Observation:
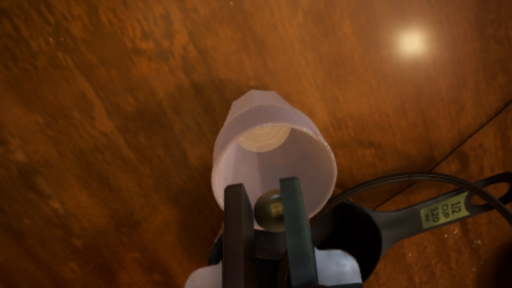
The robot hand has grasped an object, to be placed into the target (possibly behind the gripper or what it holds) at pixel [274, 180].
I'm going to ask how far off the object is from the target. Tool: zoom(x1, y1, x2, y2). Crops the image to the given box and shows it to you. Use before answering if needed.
zoom(160, 48, 400, 288)
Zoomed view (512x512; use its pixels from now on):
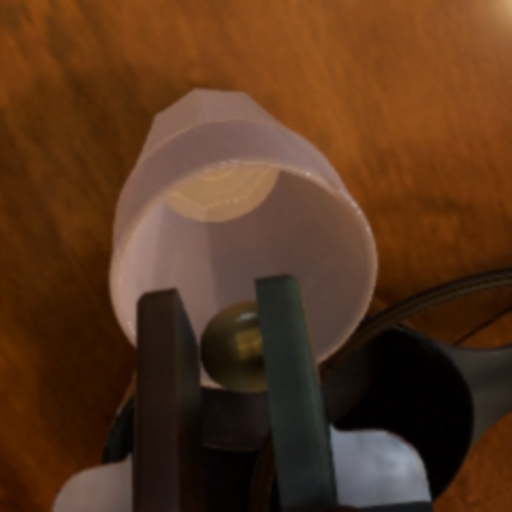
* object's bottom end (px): (246, 335)
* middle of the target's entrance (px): (245, 282)
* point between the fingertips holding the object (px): (227, 316)
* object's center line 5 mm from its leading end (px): (251, 353)
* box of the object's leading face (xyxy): [200, 295, 292, 372]
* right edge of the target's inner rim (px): (366, 252)
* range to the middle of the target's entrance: 17.2 cm
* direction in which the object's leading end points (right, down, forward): [-0.12, -0.48, 0.87]
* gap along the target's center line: 17 mm
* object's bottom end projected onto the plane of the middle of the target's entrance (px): (234, 283)
